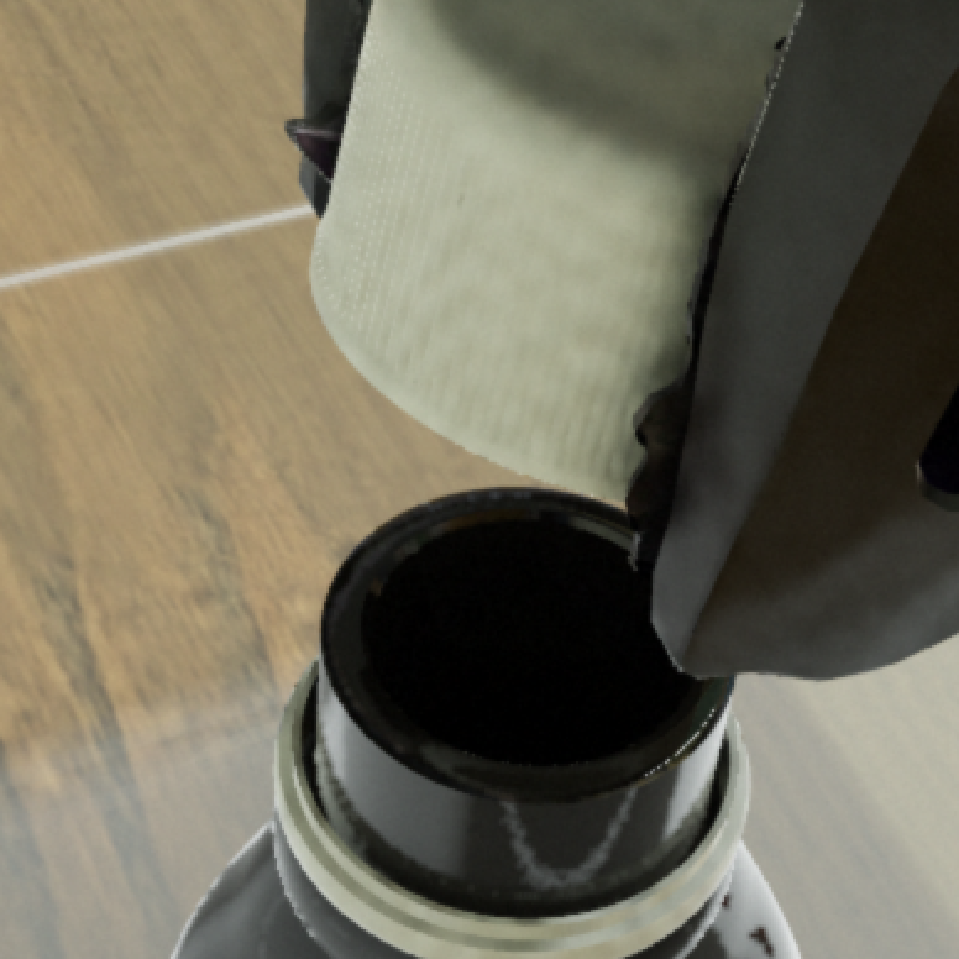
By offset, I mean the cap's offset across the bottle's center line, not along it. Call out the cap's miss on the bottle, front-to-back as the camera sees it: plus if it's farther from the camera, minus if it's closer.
-2.8 mm
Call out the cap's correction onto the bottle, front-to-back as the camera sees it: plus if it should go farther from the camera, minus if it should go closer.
+2.8 mm
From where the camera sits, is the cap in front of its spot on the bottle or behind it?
in front
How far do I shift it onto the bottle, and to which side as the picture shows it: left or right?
1.7 mm to the left
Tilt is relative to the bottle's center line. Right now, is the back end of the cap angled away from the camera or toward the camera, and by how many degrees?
Away from the camera, 11 degrees
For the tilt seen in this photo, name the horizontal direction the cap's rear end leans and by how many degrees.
Right, 7°
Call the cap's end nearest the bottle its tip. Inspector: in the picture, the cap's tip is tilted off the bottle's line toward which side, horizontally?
Left
